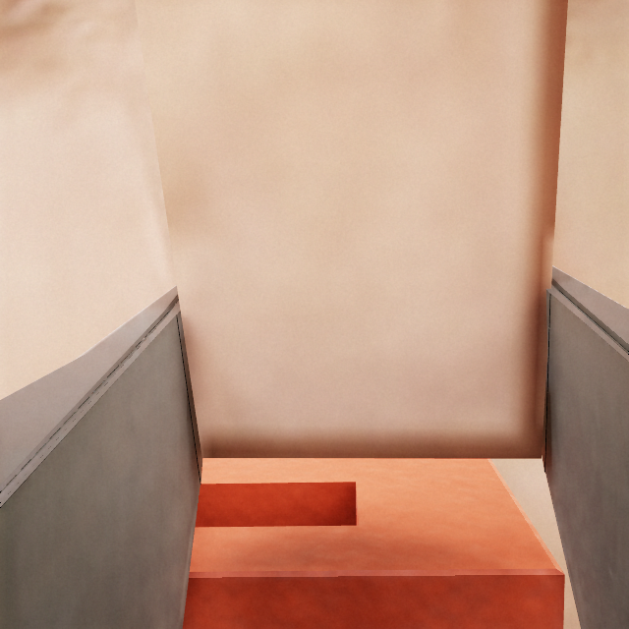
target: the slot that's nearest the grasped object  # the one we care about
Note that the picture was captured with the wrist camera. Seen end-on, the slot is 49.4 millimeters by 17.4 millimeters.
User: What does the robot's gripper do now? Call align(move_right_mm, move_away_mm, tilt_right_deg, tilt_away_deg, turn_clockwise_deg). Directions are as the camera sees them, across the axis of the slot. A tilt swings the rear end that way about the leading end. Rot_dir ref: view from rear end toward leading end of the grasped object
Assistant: align(-24.1, 20.6, 1, -1, -2)

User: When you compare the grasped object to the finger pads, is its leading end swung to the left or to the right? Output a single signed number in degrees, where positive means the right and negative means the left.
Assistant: -1.1

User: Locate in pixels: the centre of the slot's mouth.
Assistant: [210, 503]

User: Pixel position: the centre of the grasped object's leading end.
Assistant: [368, 446]

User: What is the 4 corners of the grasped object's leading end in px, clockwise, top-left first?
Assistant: [222, 435], [518, 428], [542, 458], [202, 465]

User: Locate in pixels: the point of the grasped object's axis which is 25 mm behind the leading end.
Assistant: [361, 263]

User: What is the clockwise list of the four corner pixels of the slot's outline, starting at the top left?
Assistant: [85, 485], [355, 481], [358, 525], [44, 529]

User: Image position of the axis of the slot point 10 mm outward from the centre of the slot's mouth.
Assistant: [207, 446]

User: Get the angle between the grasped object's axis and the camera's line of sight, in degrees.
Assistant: 71.8

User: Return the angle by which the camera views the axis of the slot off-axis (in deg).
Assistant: 66.7

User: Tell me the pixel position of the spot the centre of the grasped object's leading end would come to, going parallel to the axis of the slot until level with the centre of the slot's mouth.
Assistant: [370, 556]
